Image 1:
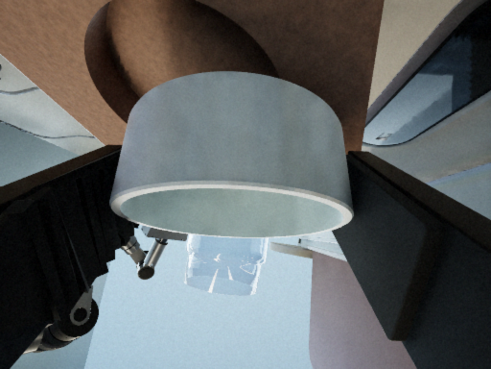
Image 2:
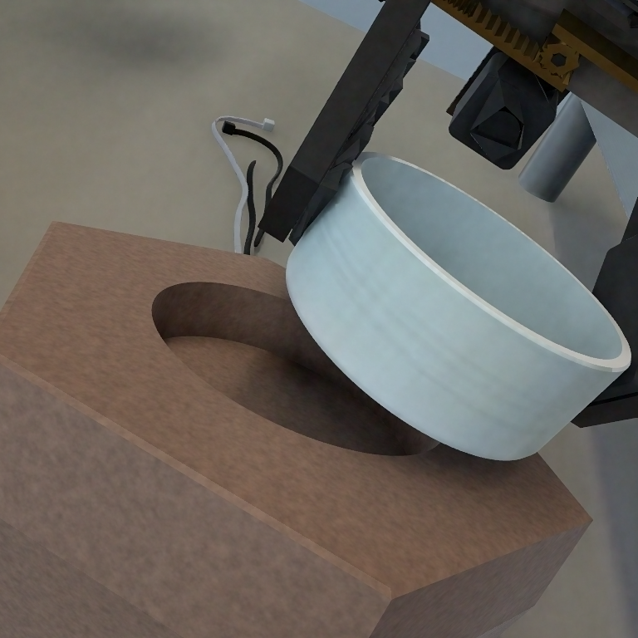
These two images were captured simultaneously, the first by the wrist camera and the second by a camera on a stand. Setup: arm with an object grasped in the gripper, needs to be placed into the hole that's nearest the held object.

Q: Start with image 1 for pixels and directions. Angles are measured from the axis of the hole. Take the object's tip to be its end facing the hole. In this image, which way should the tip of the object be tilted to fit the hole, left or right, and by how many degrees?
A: Right, 11 degrees

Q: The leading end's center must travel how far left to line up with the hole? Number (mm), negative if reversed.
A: +21

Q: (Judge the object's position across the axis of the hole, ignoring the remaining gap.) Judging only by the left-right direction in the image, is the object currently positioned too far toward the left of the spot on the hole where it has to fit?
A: No

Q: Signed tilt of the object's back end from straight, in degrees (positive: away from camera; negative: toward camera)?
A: +6°

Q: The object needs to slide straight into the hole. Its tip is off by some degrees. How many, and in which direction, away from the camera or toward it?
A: 6 degrees, toward the camera.
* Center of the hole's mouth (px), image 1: [188, 103]
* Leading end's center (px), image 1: [236, 143]
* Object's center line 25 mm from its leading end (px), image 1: [232, 214]
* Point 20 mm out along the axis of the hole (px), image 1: [171, 144]
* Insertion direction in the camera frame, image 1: [0.17, -0.86, 0.48]
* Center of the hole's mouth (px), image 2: [303, 357]
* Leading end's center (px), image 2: [415, 343]
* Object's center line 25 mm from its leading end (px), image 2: [484, 256]
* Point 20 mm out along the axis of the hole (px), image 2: [340, 280]
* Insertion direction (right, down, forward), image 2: [-0.41, 0.86, 0.30]
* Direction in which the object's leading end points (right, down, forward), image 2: [-0.51, 0.74, 0.44]
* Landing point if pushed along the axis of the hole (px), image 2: [387, 397]
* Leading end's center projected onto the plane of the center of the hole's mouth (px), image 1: [243, 113]

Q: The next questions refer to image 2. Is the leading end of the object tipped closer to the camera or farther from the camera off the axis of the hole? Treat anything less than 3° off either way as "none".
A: Farther

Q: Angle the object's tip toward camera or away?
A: toward
